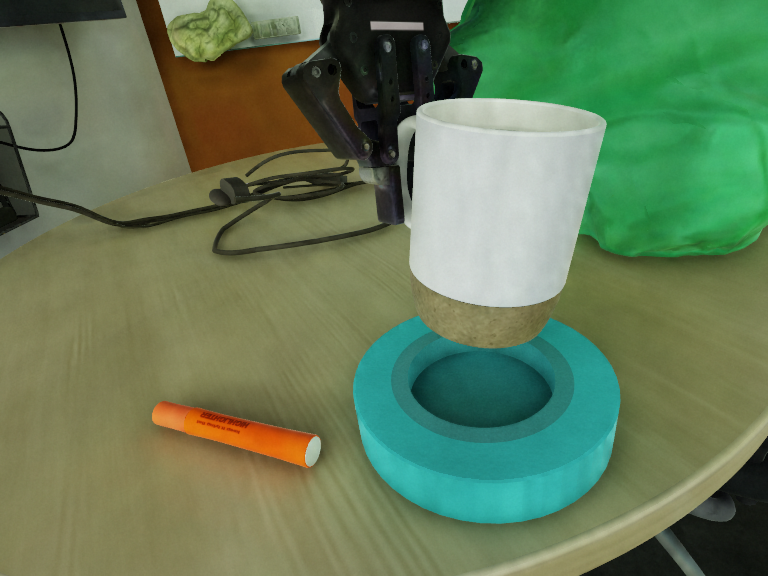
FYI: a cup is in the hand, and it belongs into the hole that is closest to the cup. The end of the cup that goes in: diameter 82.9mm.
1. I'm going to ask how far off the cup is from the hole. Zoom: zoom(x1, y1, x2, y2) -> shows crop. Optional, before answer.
zoom(230, 126, 680, 576)
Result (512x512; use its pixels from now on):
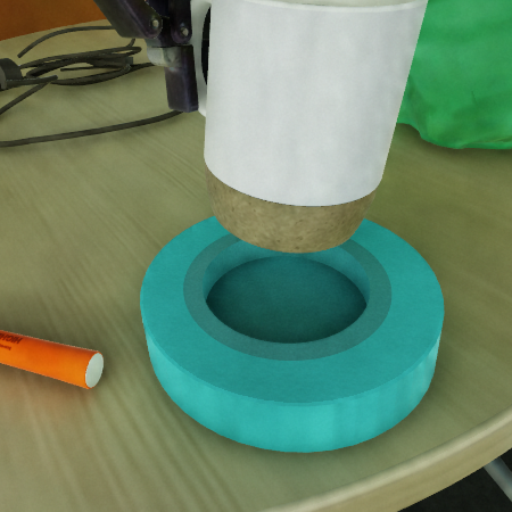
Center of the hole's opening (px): (283, 281)
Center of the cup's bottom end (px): (283, 211)
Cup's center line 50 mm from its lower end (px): (296, 124)
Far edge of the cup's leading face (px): (282, 177)
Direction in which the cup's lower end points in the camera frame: [-0.03, 0.86, 0.50]
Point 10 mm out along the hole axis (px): (283, 266)
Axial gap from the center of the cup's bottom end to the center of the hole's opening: 27.6 mm
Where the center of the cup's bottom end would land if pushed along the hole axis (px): (284, 253)
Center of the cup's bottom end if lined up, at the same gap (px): (282, 237)
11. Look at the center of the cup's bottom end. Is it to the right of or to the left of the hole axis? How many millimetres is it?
Right, 0.5 mm
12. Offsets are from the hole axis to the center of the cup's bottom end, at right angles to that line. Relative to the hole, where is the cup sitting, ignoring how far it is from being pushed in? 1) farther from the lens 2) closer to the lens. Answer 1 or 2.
1
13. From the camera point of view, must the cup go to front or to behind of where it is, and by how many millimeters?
To front, 23.1 mm
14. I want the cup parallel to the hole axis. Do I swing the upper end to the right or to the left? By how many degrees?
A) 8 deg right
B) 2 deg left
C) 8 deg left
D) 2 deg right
C
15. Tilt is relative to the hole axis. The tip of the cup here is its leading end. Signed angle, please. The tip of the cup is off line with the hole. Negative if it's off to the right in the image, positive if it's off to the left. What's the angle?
8°
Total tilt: 8 deg
